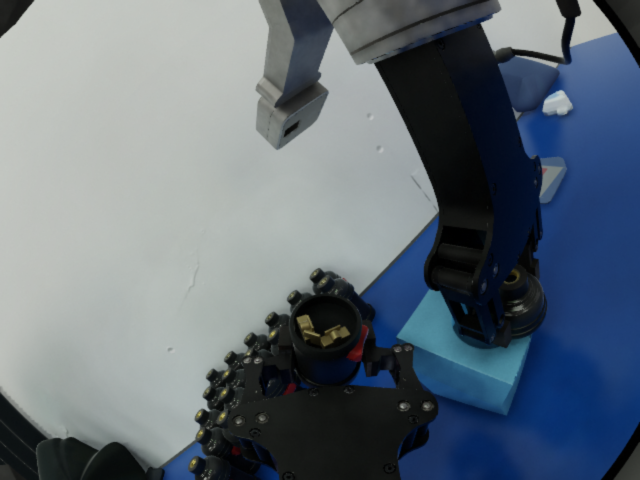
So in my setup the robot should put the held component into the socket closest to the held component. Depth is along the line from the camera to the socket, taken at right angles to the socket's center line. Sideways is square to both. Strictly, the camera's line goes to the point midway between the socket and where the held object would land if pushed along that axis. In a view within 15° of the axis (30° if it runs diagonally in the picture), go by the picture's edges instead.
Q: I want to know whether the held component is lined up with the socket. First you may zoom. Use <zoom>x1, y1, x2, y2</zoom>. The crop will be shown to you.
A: <zoom>410, 200, 640, 430</zoom>
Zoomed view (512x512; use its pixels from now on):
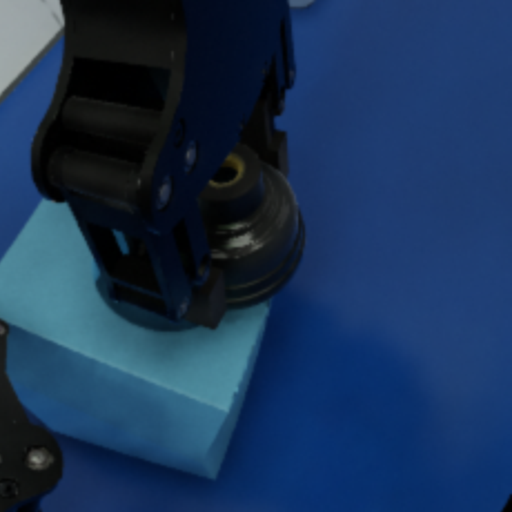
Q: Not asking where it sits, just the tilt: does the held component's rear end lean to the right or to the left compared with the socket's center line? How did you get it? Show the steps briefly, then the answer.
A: Leading end at [233, 246]
30 mm back along its center line: [223, 172]
If it were straight, that would be at [253, 167]
The difference has a component of 28.2 px to the left
At about 3.88 px/mm, that's 28.2 / 3.88 = 7.3 mm
Its rear end leans asin(7.3 / 30) = 14° that way, so its leading end points to the right
So: left
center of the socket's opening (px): [167, 265]
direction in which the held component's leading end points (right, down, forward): [0.51, 0.74, 0.44]
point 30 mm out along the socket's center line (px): [180, 189]
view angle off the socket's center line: 38°
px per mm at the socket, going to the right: 3.4
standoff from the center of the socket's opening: 5.1 mm
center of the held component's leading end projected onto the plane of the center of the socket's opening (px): [230, 258]
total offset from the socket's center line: 18.6 mm
